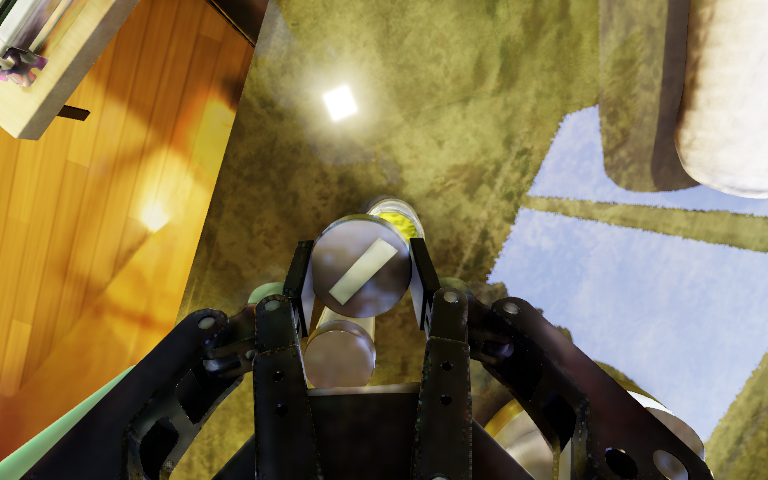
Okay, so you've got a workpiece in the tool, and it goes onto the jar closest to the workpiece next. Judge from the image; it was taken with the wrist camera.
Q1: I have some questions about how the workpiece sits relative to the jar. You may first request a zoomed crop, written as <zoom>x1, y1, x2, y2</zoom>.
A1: <zoom>280, 170, 460, 350</zoom>
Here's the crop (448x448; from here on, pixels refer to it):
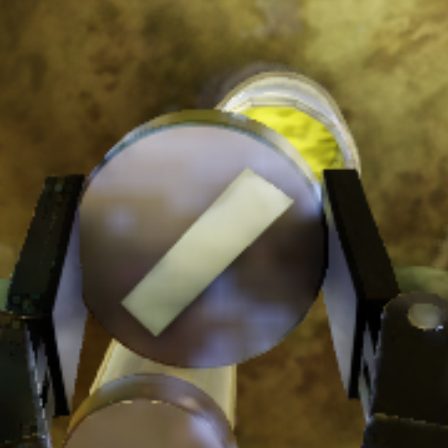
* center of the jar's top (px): (272, 186)
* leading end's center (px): (205, 229)
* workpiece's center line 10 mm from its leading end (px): (203, 244)
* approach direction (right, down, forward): [0.00, -0.18, 0.98]
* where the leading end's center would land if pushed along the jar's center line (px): (214, 194)
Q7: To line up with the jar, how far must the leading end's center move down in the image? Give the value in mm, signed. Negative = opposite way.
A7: -1.8
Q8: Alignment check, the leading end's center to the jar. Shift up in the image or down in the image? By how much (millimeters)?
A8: 1.8 mm up
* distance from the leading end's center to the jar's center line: 13.3 mm
